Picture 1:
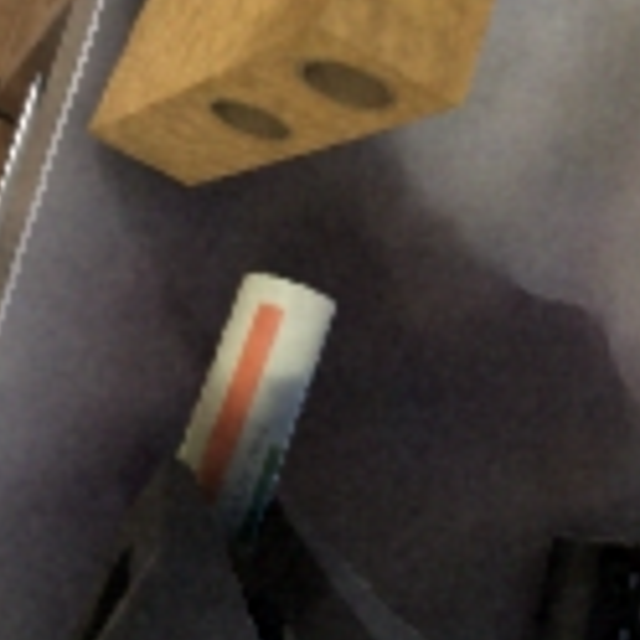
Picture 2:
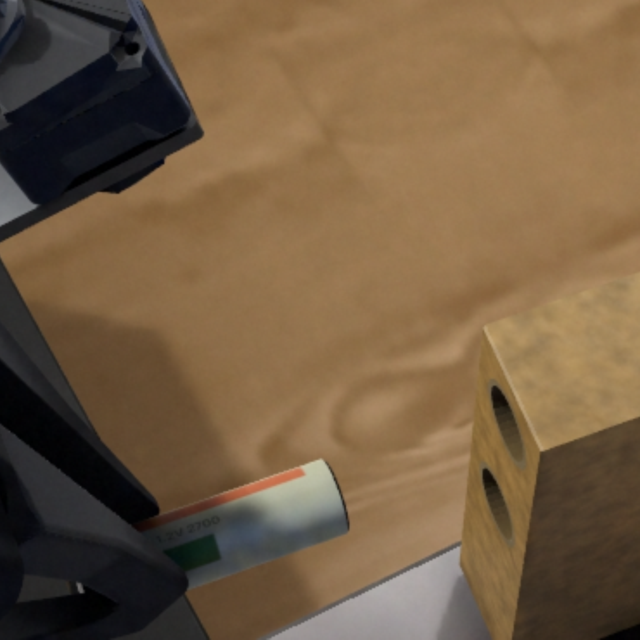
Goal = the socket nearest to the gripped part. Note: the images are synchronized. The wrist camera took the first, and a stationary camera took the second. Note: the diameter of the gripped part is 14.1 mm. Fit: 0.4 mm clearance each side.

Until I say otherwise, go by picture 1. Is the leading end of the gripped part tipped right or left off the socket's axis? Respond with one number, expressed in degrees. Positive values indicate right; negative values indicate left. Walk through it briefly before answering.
Leading end at (291, 288)
30 mm back along its center line: (224, 474)
If it were straight, that would be at (222, 473)
The difference has a component of 2.3 px right
At about 7.01 px/mm, that's 2.3 / 7.01 = 0.3 mm
Its tail end leans asin(0.3 / 30) = 1° that way, so its leading end points left
So: -1
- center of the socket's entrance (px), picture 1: (345, 85)
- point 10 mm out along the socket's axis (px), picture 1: (325, 140)
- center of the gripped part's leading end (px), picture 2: (337, 495)
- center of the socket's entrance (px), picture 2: (507, 424)
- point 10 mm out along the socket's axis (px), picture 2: (456, 442)
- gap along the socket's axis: 34.2 mm
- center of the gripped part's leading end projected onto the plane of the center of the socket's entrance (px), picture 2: (512, 433)
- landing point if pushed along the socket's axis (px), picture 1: (362, 91)
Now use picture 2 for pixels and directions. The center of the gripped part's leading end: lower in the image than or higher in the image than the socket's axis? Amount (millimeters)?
lower, 1.9 mm
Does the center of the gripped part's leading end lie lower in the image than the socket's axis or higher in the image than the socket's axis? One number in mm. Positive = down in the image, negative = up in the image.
1.9
